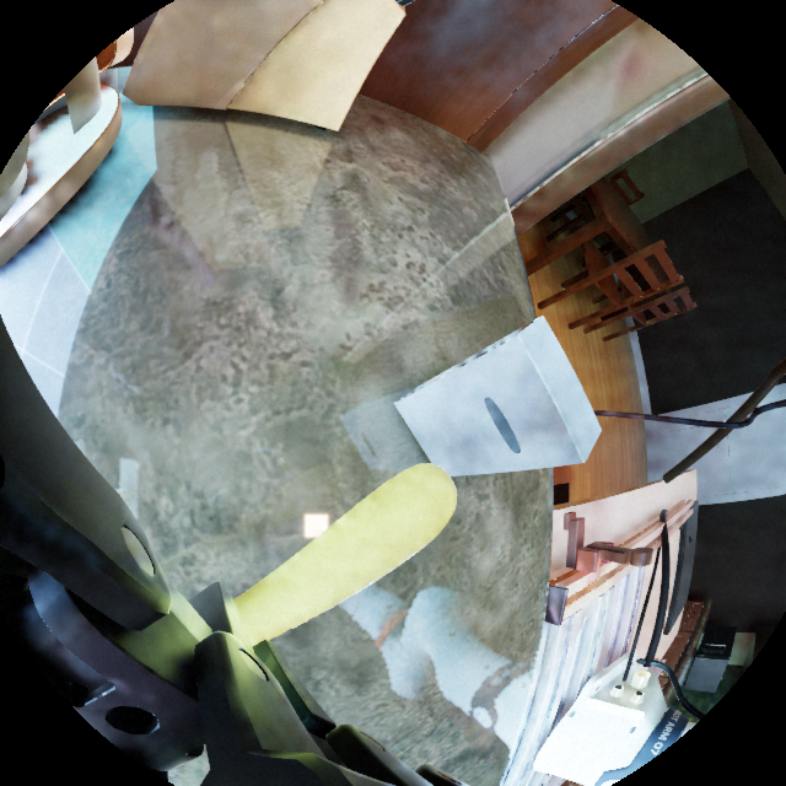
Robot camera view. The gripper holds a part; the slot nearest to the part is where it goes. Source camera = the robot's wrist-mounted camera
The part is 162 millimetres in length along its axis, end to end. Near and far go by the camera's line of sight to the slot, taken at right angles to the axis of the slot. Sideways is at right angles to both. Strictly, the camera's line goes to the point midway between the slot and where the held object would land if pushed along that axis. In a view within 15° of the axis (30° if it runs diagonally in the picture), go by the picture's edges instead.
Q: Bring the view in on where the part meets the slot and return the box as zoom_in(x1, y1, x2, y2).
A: zoom_in(280, 280, 680, 680)
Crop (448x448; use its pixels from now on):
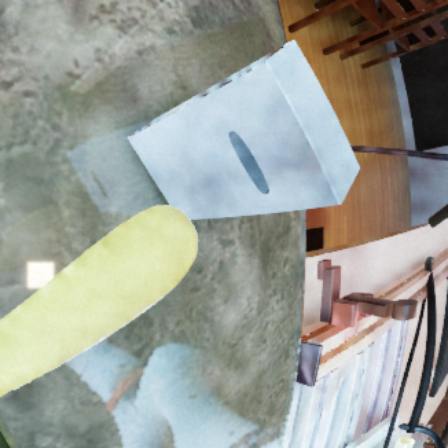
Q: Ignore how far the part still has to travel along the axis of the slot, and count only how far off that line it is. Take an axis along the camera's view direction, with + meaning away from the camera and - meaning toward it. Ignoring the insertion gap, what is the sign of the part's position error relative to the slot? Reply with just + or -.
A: +
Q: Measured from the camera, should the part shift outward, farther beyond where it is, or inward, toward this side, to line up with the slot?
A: Inward
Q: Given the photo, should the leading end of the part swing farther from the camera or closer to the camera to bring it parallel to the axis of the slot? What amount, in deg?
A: closer, 3 degrees
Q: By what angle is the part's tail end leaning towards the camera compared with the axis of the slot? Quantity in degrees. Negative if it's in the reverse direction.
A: 3
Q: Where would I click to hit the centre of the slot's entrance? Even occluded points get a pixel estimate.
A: [249, 163]
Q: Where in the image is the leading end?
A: [190, 221]
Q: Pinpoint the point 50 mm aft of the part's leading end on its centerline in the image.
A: [41, 342]
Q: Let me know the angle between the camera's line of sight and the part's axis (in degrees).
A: 59 degrees
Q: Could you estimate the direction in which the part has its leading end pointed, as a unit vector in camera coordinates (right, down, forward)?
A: [0.73, -0.44, 0.53]
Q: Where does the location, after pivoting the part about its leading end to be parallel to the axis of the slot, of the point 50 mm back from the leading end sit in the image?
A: [42, 343]
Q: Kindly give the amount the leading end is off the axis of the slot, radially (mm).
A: 4.6 mm
